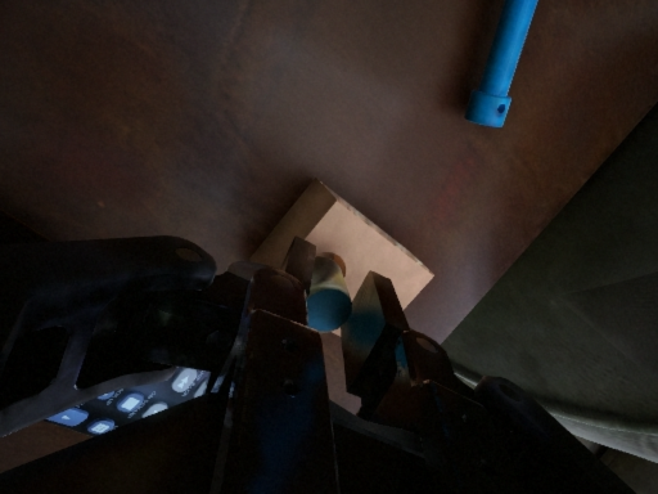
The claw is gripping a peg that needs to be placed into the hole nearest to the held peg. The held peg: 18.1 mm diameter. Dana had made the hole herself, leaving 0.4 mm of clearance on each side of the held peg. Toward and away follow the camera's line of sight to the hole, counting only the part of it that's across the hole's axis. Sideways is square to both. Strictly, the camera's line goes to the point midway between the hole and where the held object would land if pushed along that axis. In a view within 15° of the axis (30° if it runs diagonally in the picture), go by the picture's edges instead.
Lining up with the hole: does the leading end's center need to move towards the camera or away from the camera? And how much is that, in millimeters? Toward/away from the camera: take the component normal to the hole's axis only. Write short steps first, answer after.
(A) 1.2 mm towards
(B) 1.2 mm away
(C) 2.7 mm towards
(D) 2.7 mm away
Leading end at [315, 277], hole at [321, 275]
Gap along the axis ≈ 2.7 mm
Pushed straight in, it lands at [313, 273]
Its miss has a component of 6.0 px towards the camera
Scale that way ≈ 2.24 px/mm
Offset = 6.0 / 2.24 = 2.7 mm
Answer: D

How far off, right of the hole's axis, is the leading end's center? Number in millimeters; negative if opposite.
-1.9
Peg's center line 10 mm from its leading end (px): [320, 295]
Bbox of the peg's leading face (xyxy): [289, 255, 341, 299]
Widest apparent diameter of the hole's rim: 54 px
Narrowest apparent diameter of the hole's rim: 42 px
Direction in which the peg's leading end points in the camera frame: [-0.16, -0.50, 0.85]
